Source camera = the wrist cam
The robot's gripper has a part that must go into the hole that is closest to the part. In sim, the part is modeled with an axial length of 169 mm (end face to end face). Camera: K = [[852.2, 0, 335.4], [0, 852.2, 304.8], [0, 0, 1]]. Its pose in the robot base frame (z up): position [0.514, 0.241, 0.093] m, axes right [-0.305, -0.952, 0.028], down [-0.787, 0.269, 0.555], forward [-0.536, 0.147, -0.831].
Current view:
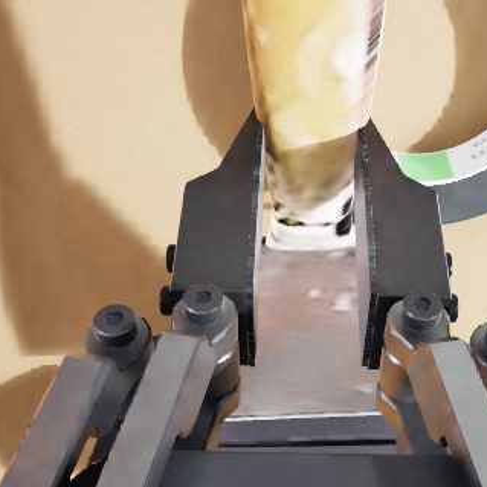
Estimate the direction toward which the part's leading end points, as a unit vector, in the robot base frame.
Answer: [-0.91, 0.31, -0.26]
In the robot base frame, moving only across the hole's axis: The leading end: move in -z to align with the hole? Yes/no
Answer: yes
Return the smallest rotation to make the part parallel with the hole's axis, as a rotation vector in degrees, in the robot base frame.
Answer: [1, 1, -1]
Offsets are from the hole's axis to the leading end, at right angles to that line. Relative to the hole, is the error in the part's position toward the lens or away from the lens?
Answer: Toward the lens
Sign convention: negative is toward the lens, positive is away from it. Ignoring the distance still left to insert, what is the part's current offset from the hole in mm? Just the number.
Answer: -2.6
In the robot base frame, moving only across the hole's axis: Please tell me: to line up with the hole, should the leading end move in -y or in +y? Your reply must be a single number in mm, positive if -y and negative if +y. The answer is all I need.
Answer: 3.4
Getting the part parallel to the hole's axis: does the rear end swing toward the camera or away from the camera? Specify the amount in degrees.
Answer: away, 1°
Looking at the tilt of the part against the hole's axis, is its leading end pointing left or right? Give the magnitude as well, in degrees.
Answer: right, 1°
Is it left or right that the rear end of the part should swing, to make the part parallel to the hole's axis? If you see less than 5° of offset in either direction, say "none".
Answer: none
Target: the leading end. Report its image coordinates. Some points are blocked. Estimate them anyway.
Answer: (307, 417)
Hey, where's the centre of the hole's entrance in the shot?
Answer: (317, 442)
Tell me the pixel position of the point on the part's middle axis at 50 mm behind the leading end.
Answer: (307, 311)
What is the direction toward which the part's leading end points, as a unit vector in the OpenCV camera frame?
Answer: [-0.02, 0.66, 0.75]
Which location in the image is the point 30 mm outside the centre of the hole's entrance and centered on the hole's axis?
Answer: (319, 386)
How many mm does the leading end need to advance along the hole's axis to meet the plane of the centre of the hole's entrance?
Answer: 17.6 mm
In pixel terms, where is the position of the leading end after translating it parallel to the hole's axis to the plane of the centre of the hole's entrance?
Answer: (306, 448)
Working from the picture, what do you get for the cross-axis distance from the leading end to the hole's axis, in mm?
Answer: 4.2 mm
